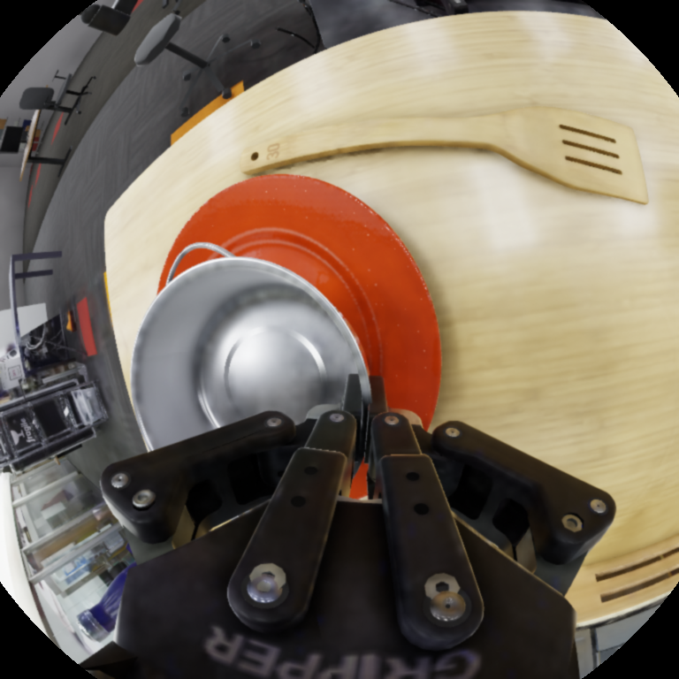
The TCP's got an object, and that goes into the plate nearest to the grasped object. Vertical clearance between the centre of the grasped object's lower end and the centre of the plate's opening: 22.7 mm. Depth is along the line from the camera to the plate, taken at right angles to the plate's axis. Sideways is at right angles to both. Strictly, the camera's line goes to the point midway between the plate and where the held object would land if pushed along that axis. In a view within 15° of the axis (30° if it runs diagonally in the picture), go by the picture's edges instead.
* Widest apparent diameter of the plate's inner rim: 329 px
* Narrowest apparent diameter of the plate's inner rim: 268 px
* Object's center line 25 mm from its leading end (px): (254, 389)
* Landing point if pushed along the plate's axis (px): (292, 371)
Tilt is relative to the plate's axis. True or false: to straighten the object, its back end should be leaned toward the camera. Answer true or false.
false
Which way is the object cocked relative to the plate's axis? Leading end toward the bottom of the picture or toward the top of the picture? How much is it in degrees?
3° down
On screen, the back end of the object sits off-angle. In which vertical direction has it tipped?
Up
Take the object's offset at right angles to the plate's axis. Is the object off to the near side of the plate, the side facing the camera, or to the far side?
near
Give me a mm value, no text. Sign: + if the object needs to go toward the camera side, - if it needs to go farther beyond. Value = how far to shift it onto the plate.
-30.5
